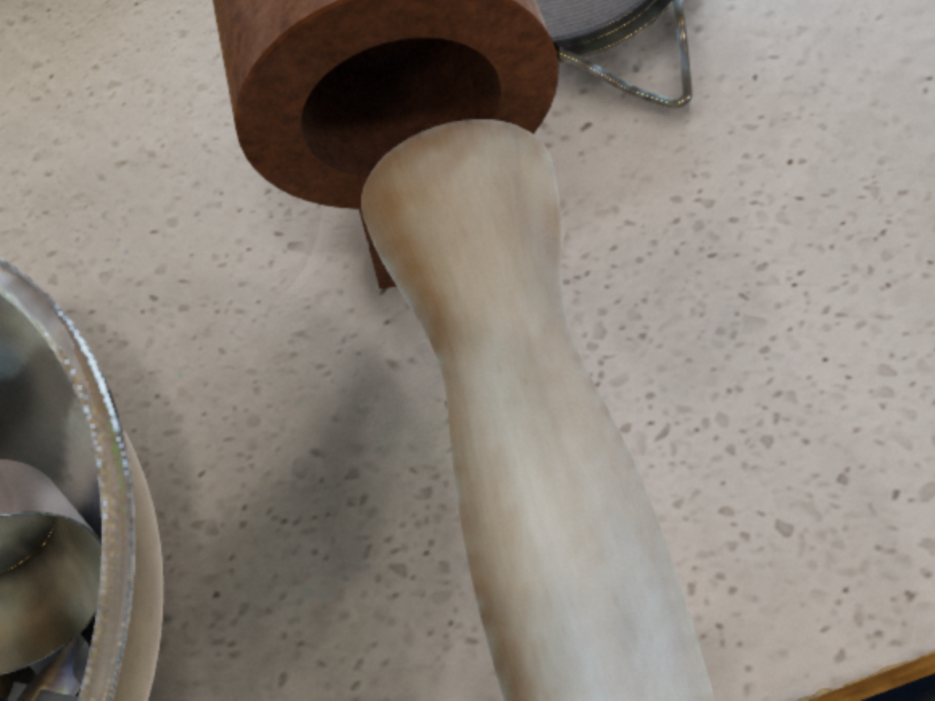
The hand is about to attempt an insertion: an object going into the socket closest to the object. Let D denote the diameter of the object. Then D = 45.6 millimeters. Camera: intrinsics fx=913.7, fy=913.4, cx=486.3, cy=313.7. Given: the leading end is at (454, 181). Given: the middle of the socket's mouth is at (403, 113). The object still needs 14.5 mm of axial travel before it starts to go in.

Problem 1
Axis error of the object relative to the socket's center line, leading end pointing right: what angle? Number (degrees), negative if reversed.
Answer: 0
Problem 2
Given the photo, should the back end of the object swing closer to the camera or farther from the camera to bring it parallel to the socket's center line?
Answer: farther
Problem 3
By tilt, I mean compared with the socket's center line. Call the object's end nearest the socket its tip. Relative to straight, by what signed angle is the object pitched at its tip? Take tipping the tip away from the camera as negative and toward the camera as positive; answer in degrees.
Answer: -4°
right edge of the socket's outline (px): (501, 84)
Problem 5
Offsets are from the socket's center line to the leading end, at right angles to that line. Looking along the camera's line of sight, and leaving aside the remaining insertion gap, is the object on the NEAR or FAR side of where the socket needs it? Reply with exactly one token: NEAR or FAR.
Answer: FAR
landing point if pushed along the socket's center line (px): (439, 133)
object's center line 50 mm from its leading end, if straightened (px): (512, 369)
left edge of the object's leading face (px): (364, 206)
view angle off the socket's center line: 51°
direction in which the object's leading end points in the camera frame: [-0.24, -0.83, 0.50]
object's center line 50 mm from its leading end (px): (508, 363)
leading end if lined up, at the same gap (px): (417, 163)
